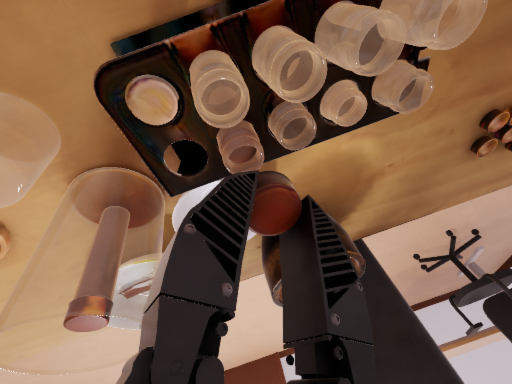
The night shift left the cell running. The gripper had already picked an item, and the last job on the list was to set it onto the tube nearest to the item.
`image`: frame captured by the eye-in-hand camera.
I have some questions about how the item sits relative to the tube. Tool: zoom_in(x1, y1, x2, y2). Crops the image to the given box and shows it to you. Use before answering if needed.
zoom_in(170, 90, 320, 240)
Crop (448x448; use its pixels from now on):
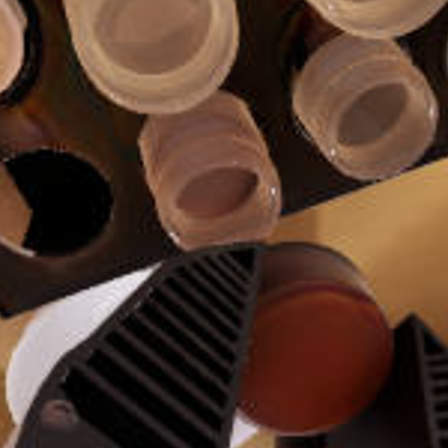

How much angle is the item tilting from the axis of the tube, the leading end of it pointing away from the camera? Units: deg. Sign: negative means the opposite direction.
15

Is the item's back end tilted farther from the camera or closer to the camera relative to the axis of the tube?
closer

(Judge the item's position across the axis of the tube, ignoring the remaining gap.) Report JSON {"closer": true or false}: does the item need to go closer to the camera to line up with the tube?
{"closer": true}

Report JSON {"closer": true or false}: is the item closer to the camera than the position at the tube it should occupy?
{"closer": false}
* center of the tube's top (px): (224, 212)
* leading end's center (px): (288, 320)
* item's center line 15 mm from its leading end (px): (306, 363)
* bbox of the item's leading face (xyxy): [201, 239, 371, 393]
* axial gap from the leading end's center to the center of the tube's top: 0.0357 m
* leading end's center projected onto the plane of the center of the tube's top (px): (244, 211)
